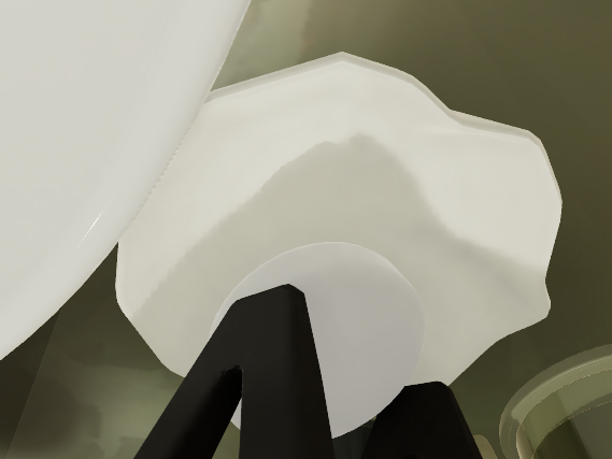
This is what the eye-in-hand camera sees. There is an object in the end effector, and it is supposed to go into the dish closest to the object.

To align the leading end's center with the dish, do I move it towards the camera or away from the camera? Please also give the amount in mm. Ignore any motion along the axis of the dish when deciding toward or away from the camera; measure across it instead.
Towards, 2.6 mm

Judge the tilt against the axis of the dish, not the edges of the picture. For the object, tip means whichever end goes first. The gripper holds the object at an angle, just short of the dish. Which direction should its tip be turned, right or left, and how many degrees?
Right, 21 degrees

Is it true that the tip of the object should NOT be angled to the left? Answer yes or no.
yes

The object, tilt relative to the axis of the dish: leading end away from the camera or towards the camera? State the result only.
Away
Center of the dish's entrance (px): [336, 281]
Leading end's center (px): [306, 329]
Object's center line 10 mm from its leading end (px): [325, 359]
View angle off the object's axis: 44°
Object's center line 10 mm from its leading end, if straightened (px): [308, 367]
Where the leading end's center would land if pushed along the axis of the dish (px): [304, 291]
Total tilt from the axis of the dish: 22°
